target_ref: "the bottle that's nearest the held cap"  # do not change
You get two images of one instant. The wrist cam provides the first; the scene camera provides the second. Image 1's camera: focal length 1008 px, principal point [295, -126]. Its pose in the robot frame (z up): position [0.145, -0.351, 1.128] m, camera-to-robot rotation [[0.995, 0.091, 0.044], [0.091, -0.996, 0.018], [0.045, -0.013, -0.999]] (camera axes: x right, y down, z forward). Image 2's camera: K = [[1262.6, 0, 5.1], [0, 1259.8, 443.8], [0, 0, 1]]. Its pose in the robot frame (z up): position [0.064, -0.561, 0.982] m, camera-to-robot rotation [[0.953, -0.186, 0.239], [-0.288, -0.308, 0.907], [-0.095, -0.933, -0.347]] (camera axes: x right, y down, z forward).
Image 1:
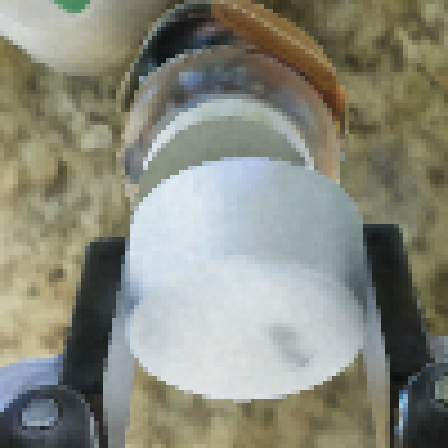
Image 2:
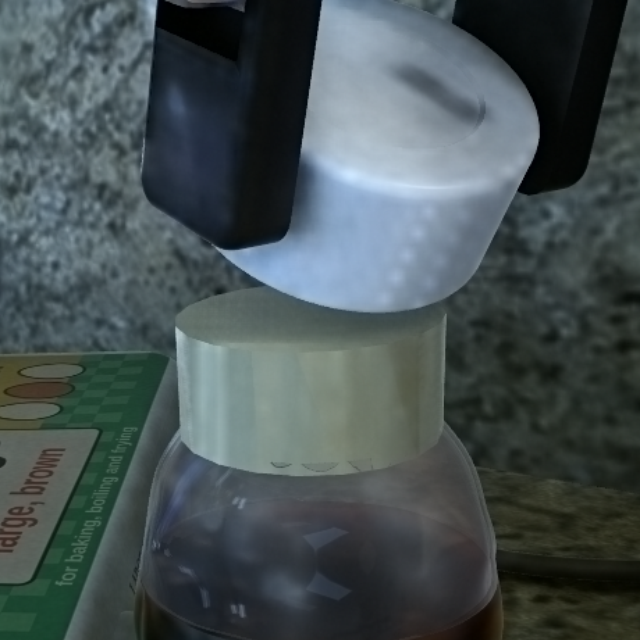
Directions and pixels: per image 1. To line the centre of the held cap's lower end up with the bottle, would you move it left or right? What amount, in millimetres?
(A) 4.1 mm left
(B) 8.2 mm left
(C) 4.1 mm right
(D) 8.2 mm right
A

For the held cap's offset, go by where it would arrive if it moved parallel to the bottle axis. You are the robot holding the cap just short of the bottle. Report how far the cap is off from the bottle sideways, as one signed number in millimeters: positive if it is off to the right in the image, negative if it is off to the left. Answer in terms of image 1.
+4.1 mm

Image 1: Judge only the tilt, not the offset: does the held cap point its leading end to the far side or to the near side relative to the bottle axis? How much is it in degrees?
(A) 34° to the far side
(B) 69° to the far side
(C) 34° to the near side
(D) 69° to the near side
C
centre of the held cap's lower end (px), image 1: [247, 235]
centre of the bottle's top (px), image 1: [226, 210]
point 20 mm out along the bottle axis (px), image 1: [223, 247]
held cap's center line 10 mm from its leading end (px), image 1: [247, 286]
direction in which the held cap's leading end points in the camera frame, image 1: [-0.04, -0.55, 0.83]
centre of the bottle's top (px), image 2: [306, 314]
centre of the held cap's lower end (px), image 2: [330, 201]
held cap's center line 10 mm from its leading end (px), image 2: [357, 140]
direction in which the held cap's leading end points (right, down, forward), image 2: [-0.13, 0.61, 0.78]
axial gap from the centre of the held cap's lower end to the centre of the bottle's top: 14.6 mm
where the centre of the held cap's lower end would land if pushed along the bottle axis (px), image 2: [331, 308]
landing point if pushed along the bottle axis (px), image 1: [248, 209]

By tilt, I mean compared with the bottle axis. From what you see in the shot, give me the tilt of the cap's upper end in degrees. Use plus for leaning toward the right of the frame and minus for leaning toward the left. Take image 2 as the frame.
19°

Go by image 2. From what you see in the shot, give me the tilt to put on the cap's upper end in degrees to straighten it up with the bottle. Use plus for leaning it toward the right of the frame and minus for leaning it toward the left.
-19°
